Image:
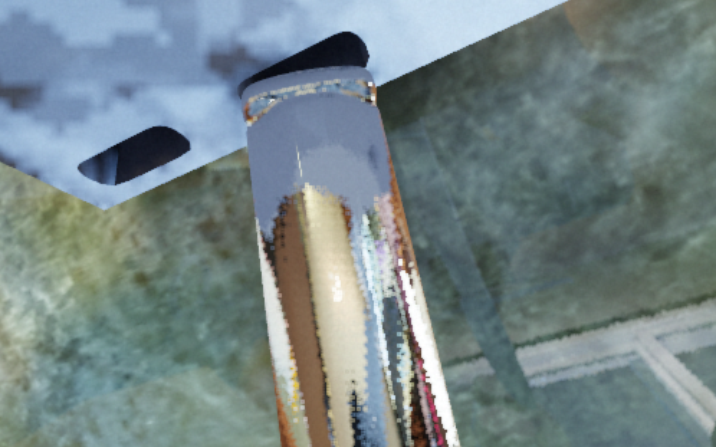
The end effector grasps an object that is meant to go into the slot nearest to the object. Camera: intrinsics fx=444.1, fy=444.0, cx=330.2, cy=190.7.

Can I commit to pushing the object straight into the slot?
Not yet. Roll the object 21 deg anticlockwise, as seen from its tail end. Then slide it straight in.
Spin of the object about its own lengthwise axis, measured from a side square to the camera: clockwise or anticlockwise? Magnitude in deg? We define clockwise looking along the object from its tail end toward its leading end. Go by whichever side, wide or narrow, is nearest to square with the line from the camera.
0 deg
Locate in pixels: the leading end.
[305, 83]
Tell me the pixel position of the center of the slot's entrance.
[302, 76]
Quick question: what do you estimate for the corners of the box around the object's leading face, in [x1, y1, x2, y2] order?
[247, 59, 362, 105]
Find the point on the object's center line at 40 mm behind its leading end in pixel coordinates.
[350, 336]
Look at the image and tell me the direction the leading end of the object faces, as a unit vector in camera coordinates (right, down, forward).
[-0.15, -0.83, 0.54]
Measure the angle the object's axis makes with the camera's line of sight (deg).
44 deg
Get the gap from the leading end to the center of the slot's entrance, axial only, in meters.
0.002 m
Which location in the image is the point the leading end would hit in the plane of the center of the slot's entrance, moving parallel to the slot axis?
[304, 75]
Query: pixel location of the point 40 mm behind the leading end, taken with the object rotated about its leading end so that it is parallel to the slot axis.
[350, 338]
